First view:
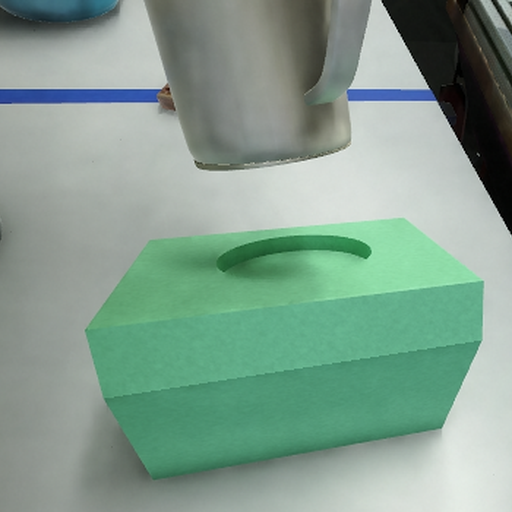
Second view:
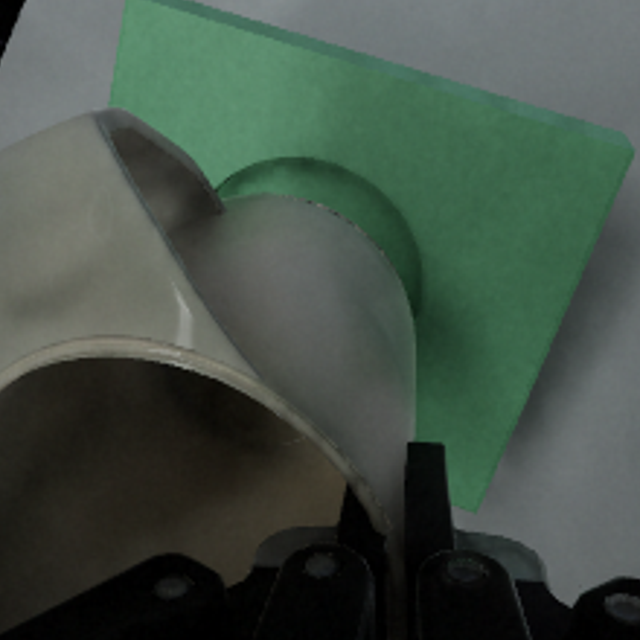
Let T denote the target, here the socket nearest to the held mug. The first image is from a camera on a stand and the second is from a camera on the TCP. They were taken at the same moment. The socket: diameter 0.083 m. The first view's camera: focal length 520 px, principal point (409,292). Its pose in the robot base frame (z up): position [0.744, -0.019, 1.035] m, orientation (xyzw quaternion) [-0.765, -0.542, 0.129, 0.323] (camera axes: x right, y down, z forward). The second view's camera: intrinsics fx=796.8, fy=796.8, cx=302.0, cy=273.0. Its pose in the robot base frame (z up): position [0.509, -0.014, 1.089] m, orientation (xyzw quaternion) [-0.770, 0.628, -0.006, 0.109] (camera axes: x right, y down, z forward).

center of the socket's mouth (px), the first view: (295,254)
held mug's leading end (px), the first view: (275,153)
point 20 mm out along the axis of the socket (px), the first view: (291,218)
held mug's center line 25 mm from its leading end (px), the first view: (264,100)
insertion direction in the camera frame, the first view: [0.03, 0.93, 0.36]
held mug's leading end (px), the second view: (272,326)
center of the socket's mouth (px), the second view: (300,276)
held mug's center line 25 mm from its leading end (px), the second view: (253,366)
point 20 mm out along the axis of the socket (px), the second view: (284,297)
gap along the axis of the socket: 54.7 mm
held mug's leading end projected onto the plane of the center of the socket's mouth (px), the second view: (319,263)
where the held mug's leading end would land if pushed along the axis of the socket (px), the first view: (287,258)
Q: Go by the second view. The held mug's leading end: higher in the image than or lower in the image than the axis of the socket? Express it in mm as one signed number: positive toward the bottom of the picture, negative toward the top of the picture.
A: -5.5
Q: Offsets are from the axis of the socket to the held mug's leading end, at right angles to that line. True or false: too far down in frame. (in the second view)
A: False
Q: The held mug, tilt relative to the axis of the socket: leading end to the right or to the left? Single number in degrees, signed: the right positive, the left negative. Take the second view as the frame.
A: -6
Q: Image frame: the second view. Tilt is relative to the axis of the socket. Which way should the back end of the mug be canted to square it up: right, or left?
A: It should be canted left.
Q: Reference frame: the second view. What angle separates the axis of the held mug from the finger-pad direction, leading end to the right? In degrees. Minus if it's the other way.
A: 1
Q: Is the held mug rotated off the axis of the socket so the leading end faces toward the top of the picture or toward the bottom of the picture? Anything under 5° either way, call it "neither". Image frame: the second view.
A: neither
